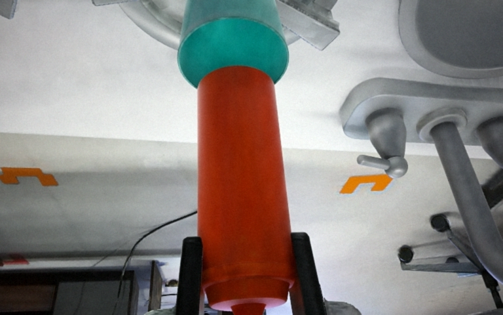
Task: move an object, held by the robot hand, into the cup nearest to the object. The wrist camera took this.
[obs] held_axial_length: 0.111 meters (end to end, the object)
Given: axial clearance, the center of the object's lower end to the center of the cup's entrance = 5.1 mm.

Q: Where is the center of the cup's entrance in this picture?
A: [233, 62]

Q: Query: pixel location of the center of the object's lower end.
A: [236, 90]

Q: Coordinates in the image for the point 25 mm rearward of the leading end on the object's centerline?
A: [239, 139]

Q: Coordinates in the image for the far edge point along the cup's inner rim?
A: [235, 97]

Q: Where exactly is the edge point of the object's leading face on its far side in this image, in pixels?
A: [237, 113]

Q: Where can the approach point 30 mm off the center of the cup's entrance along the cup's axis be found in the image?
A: [236, 117]

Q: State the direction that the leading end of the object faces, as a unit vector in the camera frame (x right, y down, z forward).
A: [-0.07, -0.88, 0.47]

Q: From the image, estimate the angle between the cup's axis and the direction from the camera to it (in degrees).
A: 44.4 degrees

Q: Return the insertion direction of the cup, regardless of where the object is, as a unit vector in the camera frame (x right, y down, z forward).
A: [-0.06, -0.84, 0.54]

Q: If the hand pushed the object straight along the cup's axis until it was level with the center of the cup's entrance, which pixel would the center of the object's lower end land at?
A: [235, 82]

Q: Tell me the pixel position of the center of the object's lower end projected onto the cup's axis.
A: [234, 71]

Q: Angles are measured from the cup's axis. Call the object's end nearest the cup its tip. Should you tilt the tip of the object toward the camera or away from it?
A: away

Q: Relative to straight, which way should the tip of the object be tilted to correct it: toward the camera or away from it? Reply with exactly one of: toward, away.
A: away

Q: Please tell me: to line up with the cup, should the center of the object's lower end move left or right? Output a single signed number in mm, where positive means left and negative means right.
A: 0.4

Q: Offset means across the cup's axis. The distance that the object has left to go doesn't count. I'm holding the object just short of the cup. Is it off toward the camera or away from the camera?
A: It's off away from the camera.
